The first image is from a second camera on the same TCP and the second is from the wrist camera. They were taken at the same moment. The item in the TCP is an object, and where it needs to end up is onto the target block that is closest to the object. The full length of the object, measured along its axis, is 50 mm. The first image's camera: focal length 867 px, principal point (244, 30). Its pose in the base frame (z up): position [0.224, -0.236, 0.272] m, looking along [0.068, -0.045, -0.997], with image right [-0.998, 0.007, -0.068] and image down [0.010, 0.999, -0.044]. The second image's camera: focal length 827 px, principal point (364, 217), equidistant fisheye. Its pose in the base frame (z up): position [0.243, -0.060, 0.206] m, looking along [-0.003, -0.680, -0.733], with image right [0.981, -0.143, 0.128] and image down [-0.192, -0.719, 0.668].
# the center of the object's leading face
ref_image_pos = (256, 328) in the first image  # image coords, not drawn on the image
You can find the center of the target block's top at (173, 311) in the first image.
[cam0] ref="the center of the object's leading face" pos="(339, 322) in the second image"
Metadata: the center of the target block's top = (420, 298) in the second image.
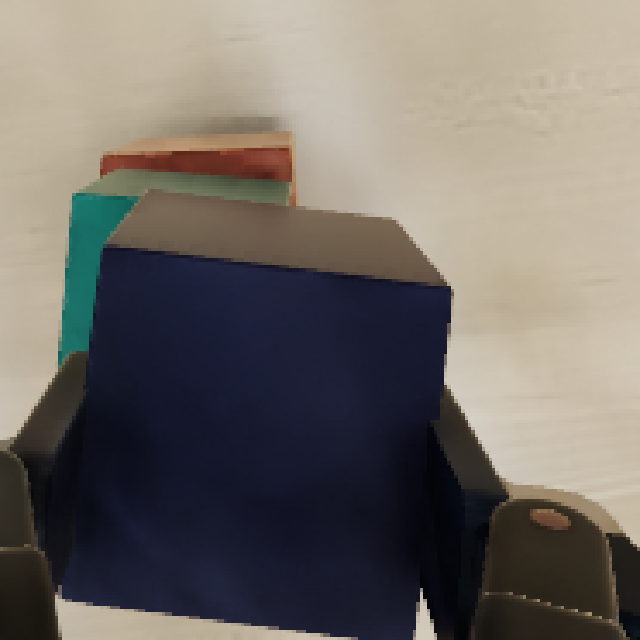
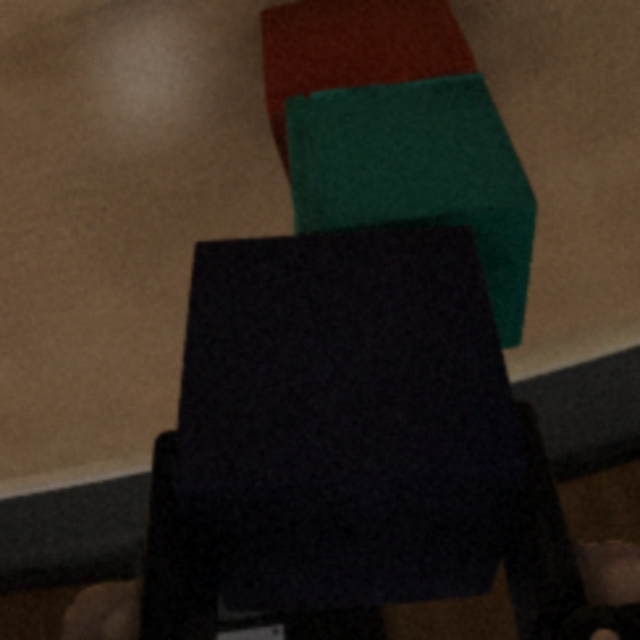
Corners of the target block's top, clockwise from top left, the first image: (69, 191), (295, 209), (280, 435), (52, 412)
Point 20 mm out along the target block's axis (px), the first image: (157, 343)
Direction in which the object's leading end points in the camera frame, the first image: [0.01, 0.03, 1.00]
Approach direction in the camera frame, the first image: [0.07, 0.04, 1.00]
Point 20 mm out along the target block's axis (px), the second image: (439, 376)
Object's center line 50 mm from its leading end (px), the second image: (354, 554)
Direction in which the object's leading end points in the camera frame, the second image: [-0.07, -0.67, 0.74]
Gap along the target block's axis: 4.0 mm
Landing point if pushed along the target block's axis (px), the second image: (336, 307)
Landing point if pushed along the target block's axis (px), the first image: (257, 323)

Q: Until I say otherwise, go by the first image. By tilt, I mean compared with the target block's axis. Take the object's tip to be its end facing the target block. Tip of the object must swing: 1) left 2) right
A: 2

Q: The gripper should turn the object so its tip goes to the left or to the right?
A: So the tip goes to the right.

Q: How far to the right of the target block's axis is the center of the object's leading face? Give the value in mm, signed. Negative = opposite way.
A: 16.6

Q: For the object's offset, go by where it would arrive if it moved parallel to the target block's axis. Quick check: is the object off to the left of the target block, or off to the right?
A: It's off to the right.
